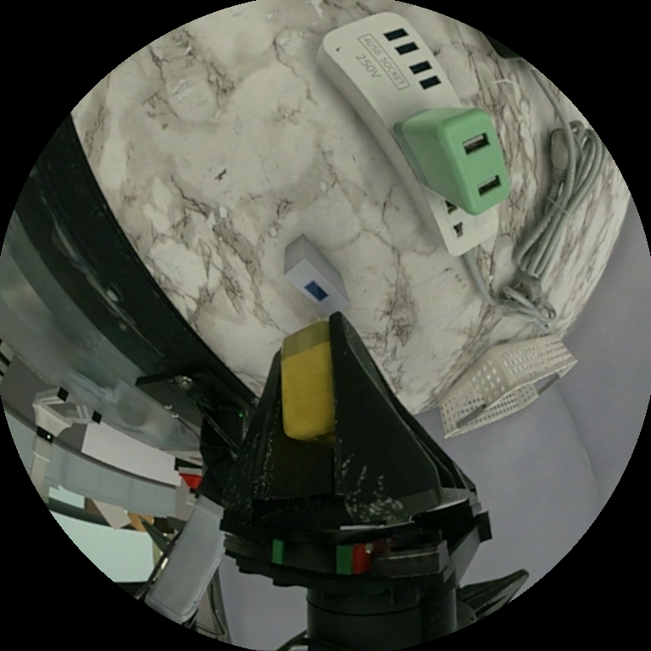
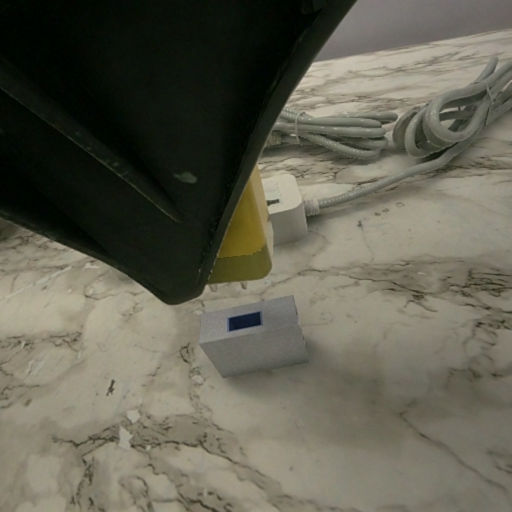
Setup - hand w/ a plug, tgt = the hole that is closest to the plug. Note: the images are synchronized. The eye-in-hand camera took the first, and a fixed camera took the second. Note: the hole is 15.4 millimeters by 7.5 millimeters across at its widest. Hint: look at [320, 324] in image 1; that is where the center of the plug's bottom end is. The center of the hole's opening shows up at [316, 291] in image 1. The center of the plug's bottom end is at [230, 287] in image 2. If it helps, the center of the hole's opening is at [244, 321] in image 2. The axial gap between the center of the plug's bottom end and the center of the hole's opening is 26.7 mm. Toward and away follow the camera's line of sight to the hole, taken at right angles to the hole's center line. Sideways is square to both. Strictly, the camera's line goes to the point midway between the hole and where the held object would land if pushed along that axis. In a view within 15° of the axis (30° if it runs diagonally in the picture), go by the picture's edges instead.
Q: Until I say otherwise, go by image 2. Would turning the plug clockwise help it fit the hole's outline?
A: No.
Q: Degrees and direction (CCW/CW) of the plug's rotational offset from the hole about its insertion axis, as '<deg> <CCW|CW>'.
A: 7.7 CW
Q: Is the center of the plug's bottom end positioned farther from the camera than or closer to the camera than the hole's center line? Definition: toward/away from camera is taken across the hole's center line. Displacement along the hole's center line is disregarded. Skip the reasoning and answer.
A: Closer
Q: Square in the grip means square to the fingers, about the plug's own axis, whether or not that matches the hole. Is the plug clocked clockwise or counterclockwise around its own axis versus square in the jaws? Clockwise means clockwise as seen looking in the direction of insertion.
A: Clockwise
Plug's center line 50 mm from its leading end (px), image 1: [333, 411]
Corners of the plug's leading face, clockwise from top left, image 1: [309, 319], [317, 314], [330, 329], [322, 333]
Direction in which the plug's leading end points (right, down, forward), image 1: [-0.12, -0.74, 0.66]
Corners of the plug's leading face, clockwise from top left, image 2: [214, 284], [248, 280], [247, 291], [212, 294]
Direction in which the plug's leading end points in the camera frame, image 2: [0.21, 0.70, 0.69]
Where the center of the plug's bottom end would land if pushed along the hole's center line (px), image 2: [247, 323]
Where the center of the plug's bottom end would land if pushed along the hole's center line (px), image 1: [315, 293]
